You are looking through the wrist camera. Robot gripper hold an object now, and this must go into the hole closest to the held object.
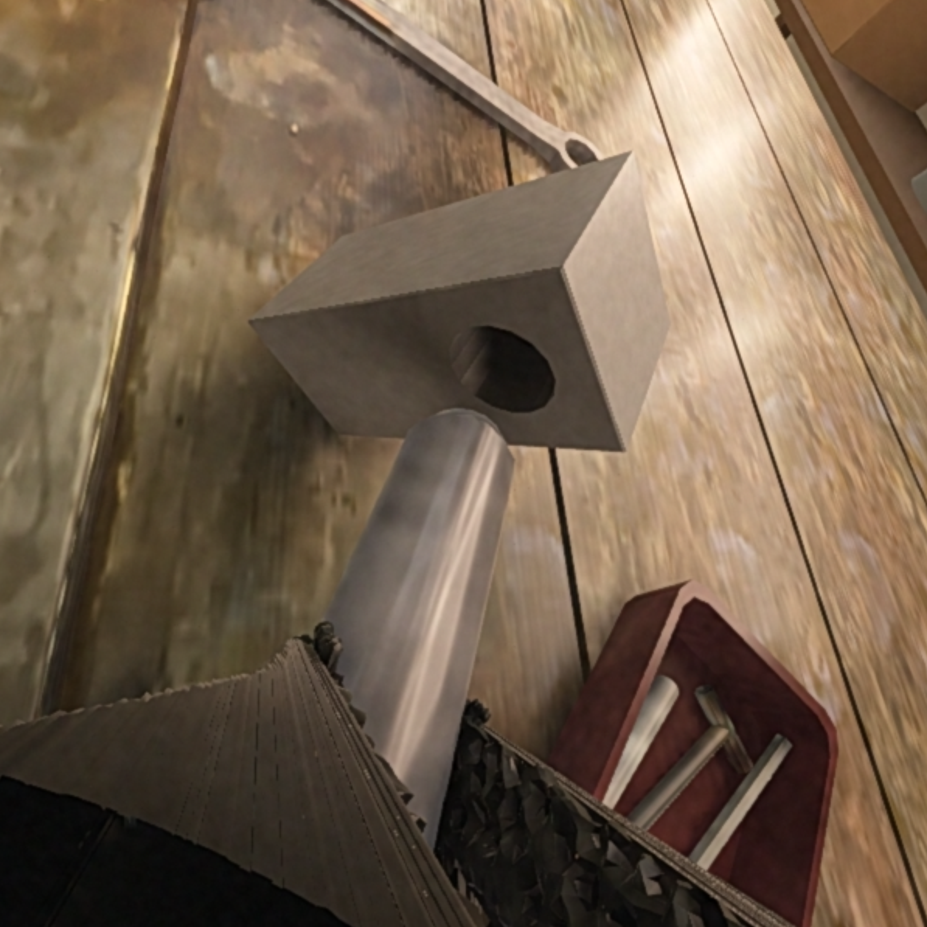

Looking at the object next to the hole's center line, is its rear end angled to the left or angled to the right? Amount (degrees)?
right, 9°
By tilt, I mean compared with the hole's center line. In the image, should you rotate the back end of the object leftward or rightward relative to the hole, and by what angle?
Leftward, 9°
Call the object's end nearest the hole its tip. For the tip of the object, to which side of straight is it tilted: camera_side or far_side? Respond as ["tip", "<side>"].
["tip", "far_side"]
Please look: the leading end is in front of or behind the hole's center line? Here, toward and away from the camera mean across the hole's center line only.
behind
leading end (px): (466,433)
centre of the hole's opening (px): (500,372)
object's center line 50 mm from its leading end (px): (391,661)
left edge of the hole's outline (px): (451,342)
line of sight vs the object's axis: 45°
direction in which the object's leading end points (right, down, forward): [0.23, -0.66, 0.72]
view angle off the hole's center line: 50°
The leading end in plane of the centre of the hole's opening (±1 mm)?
no
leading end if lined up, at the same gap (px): (476,412)
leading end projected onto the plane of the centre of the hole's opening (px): (490,394)
